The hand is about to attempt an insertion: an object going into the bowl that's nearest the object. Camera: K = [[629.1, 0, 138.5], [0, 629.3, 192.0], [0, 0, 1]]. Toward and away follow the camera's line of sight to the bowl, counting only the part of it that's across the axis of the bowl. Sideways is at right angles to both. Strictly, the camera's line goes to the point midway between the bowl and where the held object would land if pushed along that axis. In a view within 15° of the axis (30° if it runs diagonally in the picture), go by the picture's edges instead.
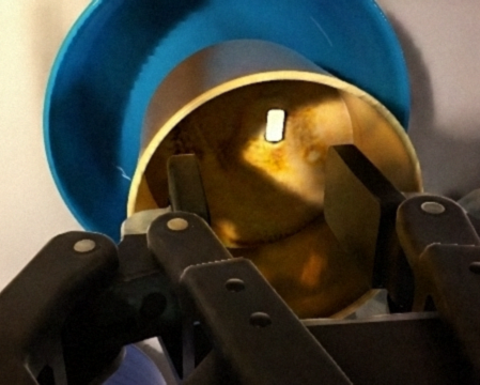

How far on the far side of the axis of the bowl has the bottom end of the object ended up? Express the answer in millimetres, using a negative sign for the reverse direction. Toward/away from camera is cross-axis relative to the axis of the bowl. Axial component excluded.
+3.2

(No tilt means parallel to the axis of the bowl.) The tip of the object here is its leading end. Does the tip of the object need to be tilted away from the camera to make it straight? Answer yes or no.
no

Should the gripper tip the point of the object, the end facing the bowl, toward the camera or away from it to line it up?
Toward the camera
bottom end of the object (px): (240, 141)
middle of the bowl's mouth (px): (225, 134)
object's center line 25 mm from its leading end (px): (253, 171)
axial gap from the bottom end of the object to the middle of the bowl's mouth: 2.1 mm
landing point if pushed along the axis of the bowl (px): (239, 139)
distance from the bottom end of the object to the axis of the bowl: 4.9 mm
